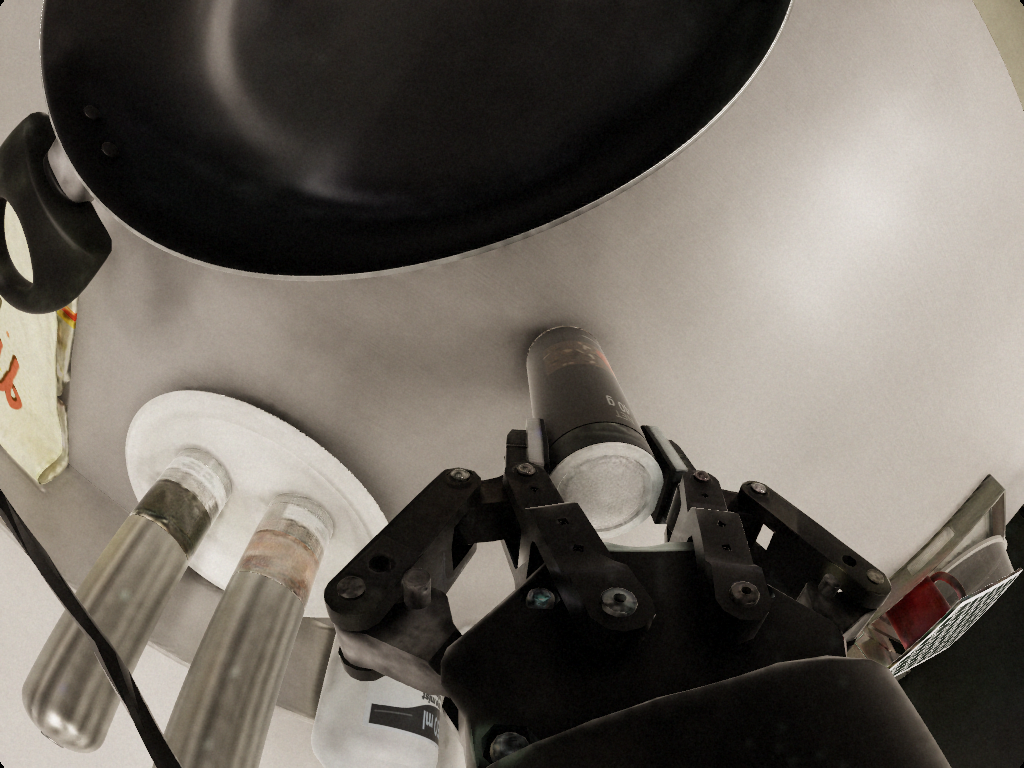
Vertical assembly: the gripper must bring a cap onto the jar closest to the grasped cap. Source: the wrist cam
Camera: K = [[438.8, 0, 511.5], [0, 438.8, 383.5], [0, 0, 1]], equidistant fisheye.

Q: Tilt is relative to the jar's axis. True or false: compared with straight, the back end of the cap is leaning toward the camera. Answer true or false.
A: true
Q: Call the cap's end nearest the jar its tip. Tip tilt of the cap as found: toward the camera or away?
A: As found, the tip is tilted 4° away from the camera.
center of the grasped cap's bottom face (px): (597, 473)
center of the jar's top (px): (596, 469)
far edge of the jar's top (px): (607, 507)
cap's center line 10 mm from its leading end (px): (602, 490)
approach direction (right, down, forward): [-0.02, -0.47, 0.88]
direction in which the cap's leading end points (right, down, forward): [-0.01, -0.41, 0.91]
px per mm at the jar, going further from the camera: 2.1
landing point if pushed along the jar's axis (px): (596, 469)
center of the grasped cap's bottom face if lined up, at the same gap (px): (597, 473)
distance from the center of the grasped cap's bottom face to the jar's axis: 0.2 mm
